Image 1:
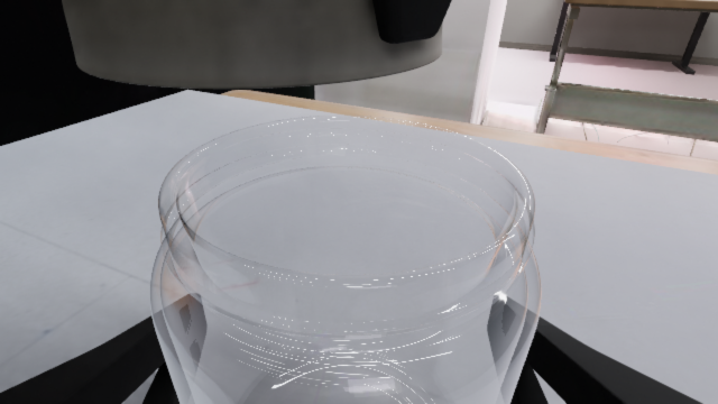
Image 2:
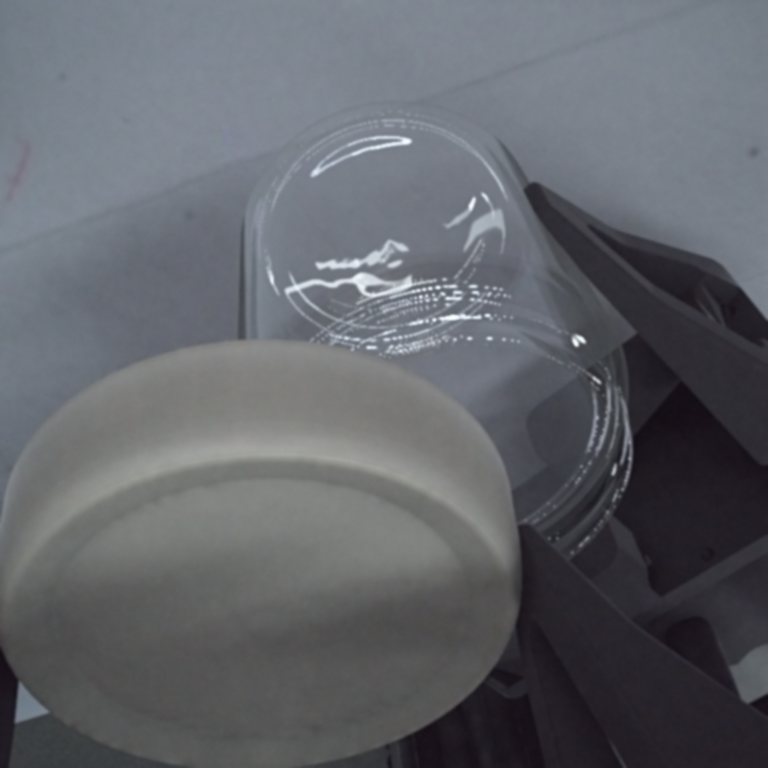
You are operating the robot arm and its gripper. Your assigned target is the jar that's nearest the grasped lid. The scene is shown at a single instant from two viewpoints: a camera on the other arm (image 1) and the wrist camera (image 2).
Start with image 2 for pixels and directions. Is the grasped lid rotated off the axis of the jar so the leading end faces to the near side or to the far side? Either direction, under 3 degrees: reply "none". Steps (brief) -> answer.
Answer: If it were straight, the grasped lid would be seen about 47° from end-on
It's seen about 48° from end-on
Its rear end leans 48 - 47 = 1° to the far side, so its leading end points to the near side
Answer: none
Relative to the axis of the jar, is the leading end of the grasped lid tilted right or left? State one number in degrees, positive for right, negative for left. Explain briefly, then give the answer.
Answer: Leading end at [266, 540]
20 mm back along its center line: [267, 639]
If it were straight, that would be at [269, 637]
The difference has a component of 2.4 px left
At about 6.61 px/mm, that's 2.4 / 6.61 = 0.4 mm
Its rear end leans asin(0.4 / 20) = 1° that way, so its leading end points right
Answer: 1
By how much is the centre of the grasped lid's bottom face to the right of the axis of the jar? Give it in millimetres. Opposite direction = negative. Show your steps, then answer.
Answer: Leading end at [266, 540], jar at [452, 490]
Gap along the axis ≈ 18.0 mm
Pushed straight on, it lands at [264, 468]
Its miss has a component of 182.2 px left
Scale that way ≈ 5.25 px/mm
Offset = 182.2 / 5.25 = 34.7 mm
Answer: -34.7
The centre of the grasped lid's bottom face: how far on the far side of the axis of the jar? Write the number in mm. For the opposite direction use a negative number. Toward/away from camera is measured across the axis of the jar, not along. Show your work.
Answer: Image 2: leading end at [266, 540], jar at [452, 490]
Image 1: leading end at [272, 47], jar at [349, 166]
Let g be the gap along the axis, d the offset away from image 2's camera, and s the offset to the right in image 2
s ≈ -34.7 mm
In image 2 it looks 0.5 mm out along the axis: 0.72 g + 0.69 d + 0.09 s = 0.5
In image 1 it looks 29.4 mm out along the axis: 0.91 g - 0.33 d - 0.25 s = 29.4
Solving: g = 17.9 mm, d = -13.4 mm
Answer: -13.4
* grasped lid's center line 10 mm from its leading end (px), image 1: [268, 3]
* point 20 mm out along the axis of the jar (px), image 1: [351, 66]
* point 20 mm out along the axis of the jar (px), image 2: [472, 568]
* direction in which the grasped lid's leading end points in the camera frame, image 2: [-0.10, -0.62, 0.78]
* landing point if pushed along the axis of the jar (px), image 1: [278, 117]
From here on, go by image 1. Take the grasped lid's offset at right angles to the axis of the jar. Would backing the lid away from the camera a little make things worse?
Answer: Yes
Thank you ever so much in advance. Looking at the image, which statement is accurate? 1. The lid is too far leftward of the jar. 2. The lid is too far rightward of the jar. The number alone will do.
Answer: 1
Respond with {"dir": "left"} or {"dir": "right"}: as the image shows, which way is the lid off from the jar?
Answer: {"dir": "left"}
